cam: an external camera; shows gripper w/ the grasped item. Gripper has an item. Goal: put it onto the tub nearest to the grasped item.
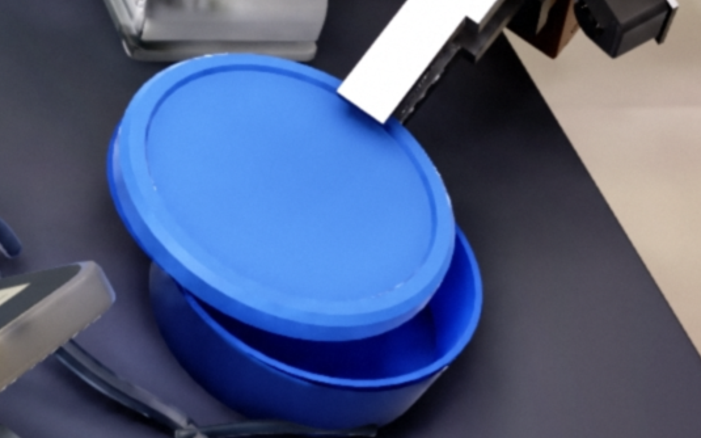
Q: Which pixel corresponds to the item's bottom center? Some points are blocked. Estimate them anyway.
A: [285, 198]

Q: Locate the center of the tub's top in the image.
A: [324, 251]

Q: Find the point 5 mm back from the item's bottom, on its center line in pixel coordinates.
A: [290, 185]

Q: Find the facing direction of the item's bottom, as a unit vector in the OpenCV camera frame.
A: [-0.40, 0.67, 0.63]

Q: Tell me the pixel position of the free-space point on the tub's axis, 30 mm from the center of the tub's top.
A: [361, 173]

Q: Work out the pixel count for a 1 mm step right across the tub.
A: 3.8

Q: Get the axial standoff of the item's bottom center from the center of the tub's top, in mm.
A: 1.1 mm

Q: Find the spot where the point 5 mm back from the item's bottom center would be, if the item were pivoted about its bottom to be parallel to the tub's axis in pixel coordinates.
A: [290, 185]

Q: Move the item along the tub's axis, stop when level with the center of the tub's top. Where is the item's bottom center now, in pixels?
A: [283, 200]

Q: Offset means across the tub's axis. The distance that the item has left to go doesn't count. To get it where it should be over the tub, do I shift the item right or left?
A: right

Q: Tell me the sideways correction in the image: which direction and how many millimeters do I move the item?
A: Right, 15.4 mm

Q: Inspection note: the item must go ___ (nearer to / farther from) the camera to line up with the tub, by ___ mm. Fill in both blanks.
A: Nearer to, 11.6 mm
